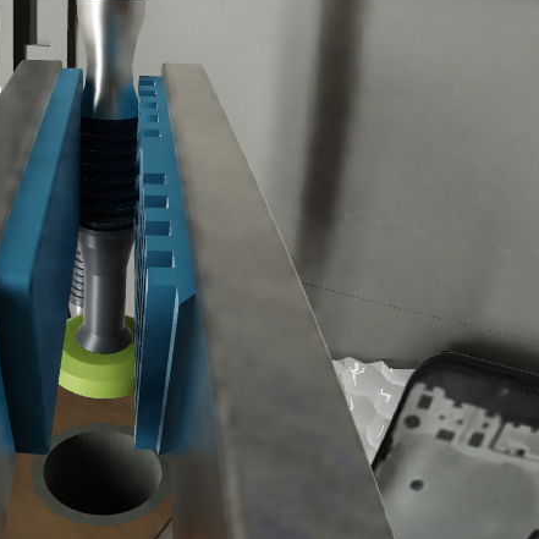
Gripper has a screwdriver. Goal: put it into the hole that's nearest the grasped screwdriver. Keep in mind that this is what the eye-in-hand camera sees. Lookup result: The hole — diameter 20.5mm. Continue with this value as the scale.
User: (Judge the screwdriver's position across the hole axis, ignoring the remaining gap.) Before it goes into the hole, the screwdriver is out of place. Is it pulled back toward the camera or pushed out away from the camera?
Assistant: Pushed out
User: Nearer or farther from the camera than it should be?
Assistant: farther
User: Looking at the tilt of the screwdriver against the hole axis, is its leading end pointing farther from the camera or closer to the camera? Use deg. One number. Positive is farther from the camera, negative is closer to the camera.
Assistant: +1
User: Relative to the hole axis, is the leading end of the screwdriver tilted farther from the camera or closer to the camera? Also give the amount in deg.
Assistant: 1 deg farther
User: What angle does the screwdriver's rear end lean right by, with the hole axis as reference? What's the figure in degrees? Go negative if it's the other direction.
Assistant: +1
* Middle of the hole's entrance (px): (102, 470)
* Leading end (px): (103, 363)
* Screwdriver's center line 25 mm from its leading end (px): (106, 231)
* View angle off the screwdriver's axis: 51 deg
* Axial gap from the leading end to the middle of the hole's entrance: 1.78 cm
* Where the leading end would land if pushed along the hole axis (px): (102, 436)
